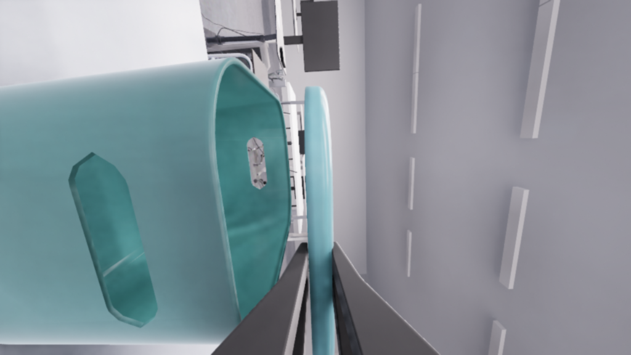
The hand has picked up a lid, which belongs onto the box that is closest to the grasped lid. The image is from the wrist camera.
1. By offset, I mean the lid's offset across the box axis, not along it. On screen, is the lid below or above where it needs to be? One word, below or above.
below
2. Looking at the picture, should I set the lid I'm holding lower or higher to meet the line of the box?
higher
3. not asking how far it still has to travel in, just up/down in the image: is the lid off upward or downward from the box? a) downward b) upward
a
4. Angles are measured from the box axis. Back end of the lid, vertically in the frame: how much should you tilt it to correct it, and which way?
2°, up
